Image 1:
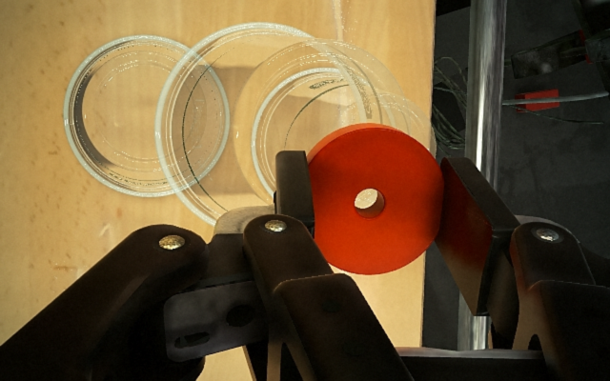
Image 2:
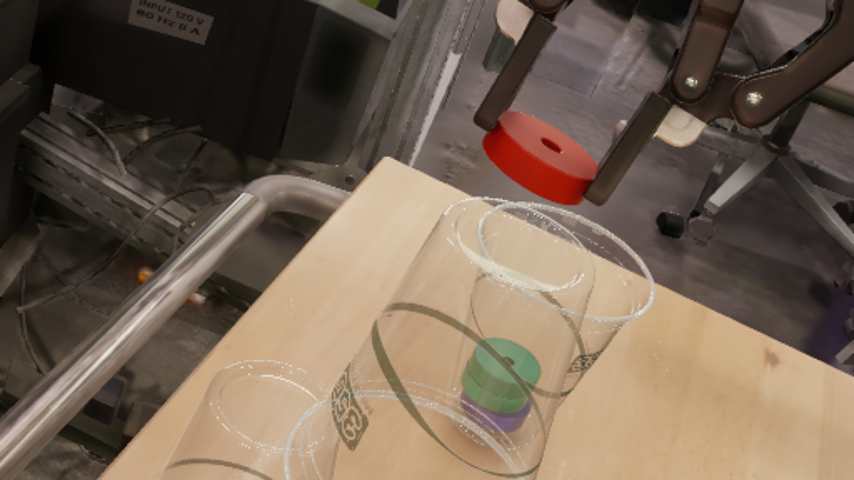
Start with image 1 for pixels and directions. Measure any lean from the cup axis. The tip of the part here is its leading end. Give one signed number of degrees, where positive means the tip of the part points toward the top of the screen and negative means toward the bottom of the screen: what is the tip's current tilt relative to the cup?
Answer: 8.9
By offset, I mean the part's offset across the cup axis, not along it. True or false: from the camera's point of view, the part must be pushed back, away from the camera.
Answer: False
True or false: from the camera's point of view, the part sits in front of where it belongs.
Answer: False
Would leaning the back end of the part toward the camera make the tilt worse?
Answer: Yes
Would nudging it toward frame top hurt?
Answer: No
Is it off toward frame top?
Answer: No
